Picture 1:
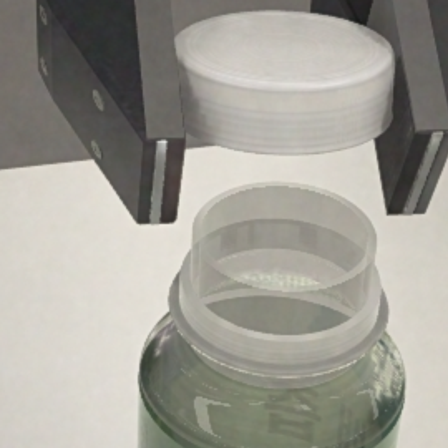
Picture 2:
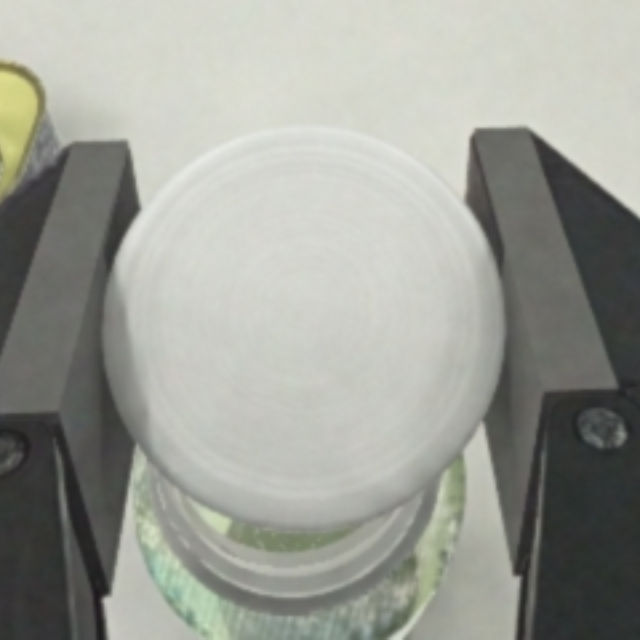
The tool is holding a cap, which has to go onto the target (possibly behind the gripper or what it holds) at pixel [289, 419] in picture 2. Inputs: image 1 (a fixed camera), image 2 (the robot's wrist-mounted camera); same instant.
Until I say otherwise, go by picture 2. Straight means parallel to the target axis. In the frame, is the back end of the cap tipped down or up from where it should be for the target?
down
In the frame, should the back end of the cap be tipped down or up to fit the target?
up
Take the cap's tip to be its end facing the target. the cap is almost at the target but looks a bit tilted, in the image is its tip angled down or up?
its tip is angled up.
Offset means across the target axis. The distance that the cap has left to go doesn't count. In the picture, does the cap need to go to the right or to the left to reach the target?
It needs to go to the left.
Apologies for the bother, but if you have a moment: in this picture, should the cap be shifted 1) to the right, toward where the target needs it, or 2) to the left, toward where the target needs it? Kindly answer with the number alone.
2
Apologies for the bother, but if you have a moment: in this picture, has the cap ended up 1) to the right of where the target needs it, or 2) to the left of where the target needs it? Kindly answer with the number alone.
1
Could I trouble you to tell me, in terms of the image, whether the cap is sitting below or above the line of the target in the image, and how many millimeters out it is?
Above, 2.2 mm
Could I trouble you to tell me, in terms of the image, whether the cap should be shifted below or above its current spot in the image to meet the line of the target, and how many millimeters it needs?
Below, 2.2 mm
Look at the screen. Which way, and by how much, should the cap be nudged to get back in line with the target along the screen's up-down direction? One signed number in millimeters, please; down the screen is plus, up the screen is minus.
+2.2 mm
